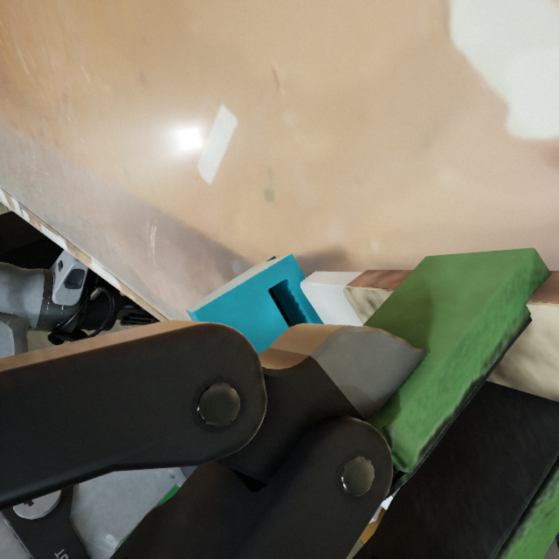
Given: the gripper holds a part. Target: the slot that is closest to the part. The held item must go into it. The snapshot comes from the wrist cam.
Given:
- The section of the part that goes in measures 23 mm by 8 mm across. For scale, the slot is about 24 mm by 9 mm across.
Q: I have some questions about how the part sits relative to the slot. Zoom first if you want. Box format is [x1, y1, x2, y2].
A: [230, 220, 400, 390]
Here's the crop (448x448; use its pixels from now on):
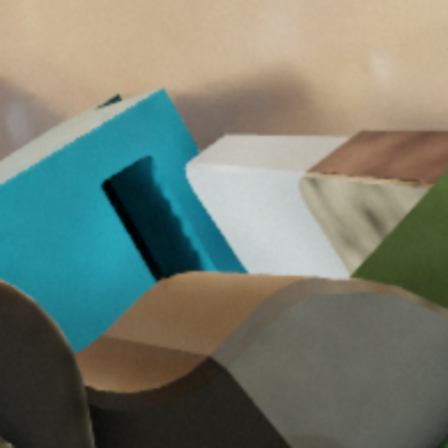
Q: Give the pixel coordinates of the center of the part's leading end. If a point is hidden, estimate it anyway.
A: (237, 211)
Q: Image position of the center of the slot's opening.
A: (164, 237)
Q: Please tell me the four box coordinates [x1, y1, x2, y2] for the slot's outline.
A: [99, 152, 228, 322]
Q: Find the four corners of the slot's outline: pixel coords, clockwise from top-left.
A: (99, 183), (149, 152), (228, 290), (179, 322)
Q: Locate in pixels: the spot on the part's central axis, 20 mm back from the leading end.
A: (294, 222)
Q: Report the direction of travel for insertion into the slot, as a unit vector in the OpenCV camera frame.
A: [-0.26, 0.04, 0.97]
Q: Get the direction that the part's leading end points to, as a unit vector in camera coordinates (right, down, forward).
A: [-0.28, -0.02, 0.96]
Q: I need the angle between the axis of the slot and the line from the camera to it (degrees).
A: 17
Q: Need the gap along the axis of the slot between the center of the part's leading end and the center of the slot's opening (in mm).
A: 4.3
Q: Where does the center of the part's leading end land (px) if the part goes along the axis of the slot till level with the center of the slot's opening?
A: (227, 211)
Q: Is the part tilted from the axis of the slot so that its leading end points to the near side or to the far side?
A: near side
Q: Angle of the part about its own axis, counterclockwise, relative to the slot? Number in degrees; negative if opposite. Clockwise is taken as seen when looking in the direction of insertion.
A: 5
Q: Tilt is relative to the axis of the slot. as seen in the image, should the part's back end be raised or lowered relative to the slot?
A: it should be raised.
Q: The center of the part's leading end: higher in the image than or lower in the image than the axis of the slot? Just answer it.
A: higher
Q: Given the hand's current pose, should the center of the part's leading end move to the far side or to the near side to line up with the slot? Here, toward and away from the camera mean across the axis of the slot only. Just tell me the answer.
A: near side
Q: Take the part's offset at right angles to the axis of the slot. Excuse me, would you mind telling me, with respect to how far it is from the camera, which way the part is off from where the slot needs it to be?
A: Too far from the camera
